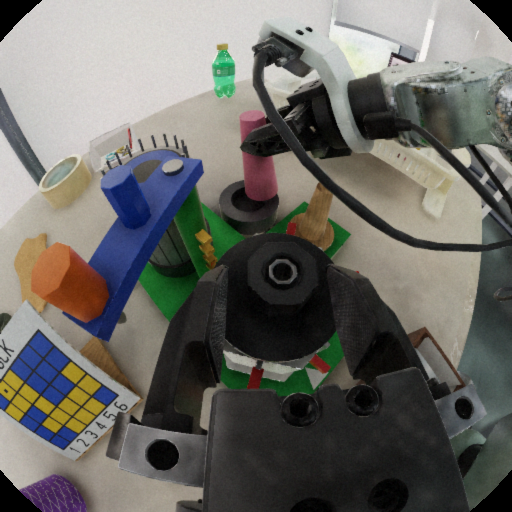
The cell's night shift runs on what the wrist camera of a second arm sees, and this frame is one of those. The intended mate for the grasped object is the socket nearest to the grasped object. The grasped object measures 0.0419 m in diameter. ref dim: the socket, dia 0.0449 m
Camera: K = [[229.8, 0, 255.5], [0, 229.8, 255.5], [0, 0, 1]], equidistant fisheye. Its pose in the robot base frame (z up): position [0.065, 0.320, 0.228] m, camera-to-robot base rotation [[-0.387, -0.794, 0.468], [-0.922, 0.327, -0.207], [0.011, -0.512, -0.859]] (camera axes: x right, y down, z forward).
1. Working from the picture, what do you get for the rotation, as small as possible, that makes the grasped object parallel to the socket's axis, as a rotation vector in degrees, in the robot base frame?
[7, 0, 0]
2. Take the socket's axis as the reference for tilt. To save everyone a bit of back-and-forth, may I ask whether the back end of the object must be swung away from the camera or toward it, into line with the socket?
Away
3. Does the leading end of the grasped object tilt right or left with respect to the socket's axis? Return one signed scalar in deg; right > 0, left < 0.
7
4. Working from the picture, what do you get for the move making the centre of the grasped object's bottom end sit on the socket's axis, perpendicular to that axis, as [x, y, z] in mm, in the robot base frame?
[-3.7, 18.8, 0.0]
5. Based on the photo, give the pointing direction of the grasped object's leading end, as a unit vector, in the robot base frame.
[0.00, -0.13, -0.99]
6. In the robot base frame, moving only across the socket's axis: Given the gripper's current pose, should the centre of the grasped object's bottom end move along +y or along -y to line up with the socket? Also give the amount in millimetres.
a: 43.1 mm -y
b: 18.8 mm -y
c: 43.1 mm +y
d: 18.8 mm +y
d
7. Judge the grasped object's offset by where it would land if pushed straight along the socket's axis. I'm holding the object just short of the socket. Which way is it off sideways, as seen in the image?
Right.
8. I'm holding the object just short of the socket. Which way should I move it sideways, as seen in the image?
Left.
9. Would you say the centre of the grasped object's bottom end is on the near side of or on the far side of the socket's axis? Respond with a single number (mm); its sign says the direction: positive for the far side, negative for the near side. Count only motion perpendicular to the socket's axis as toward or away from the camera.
10.8
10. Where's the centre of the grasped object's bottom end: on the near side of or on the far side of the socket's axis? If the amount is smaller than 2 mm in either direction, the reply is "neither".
Far side
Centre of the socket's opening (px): (248, 198)
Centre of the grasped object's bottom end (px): (261, 188)
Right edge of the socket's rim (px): (266, 198)
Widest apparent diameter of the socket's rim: 36 px
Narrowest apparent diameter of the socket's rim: 25 px
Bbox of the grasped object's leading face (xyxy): [245, 177, 278, 201]
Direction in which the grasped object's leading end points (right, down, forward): [0.11, 0.46, 0.88]
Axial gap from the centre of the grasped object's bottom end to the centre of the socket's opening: 7.2 mm
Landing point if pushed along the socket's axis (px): (261, 192)
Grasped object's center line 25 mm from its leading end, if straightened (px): (262, 173)
